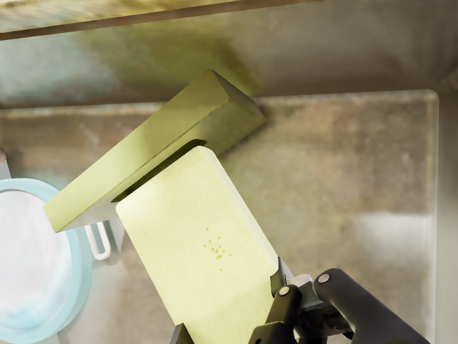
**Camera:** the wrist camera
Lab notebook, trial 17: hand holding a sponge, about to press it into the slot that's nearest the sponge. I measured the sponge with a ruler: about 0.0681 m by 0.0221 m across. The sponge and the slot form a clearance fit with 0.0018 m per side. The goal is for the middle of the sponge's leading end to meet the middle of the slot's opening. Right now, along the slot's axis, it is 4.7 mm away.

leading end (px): (161, 175)
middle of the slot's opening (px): (159, 172)
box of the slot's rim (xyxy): [107, 138, 210, 203]
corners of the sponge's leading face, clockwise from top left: (112, 205), (197, 142), (209, 147), (131, 203)
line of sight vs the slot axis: 74.9°
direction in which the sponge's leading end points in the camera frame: [-0.52, -0.83, 0.21]
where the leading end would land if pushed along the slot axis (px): (158, 169)

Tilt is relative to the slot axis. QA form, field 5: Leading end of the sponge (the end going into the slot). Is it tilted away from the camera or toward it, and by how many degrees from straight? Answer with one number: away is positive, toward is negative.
3.0°

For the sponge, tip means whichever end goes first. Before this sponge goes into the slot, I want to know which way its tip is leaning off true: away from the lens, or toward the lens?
Away from the lens

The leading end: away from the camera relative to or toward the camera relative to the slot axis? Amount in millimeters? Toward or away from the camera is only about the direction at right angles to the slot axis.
Hard to tell from this view: somewhere between 9 mm toward and 2 mm away. I'd look again from closer, or from another side.

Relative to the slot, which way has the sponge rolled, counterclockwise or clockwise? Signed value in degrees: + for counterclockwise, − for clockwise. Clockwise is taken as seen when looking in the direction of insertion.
-4.5

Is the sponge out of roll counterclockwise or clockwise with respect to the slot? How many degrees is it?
clockwise, 4.5°
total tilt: 3.1°
